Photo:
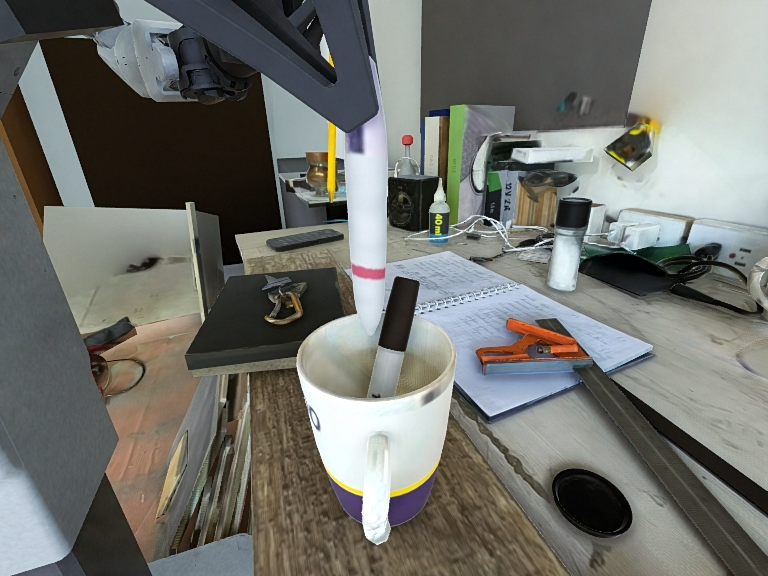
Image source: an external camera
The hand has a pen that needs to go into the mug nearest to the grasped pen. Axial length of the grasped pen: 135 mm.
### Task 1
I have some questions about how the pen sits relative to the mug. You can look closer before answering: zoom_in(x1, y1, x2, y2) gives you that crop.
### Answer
zoom_in(210, 240, 470, 500)
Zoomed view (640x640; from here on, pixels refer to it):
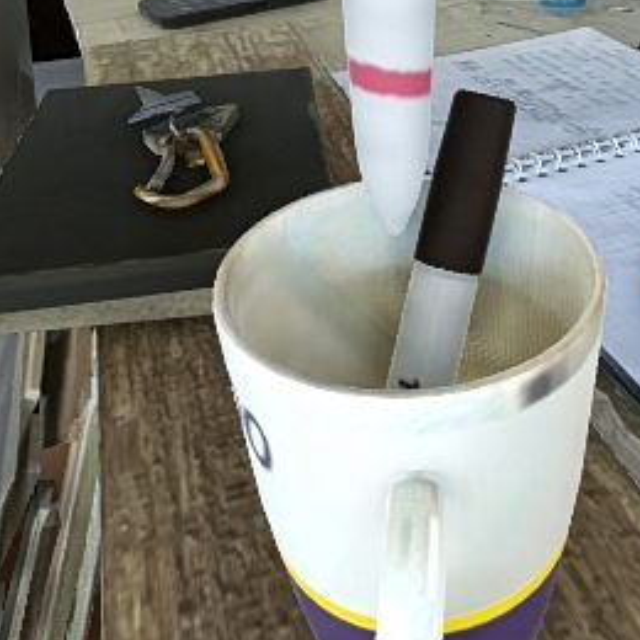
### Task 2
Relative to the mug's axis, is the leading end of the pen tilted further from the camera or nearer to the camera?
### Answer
further
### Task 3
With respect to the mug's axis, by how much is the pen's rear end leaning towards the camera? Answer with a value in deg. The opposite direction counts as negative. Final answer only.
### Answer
17
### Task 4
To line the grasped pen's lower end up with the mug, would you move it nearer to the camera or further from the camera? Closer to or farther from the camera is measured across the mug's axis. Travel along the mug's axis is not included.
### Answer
nearer
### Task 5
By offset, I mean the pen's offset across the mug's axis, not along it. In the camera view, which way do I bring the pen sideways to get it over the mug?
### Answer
To the right
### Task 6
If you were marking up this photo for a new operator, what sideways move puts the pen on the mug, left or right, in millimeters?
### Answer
Right, 2.9 mm
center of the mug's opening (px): (409, 268)
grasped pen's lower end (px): (394, 234)
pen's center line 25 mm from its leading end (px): (392, 154)
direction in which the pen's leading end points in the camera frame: [-0.01, 0.77, 0.64]
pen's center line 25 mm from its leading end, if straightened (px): (390, 136)
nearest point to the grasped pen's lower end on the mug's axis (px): (408, 263)
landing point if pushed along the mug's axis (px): (394, 239)
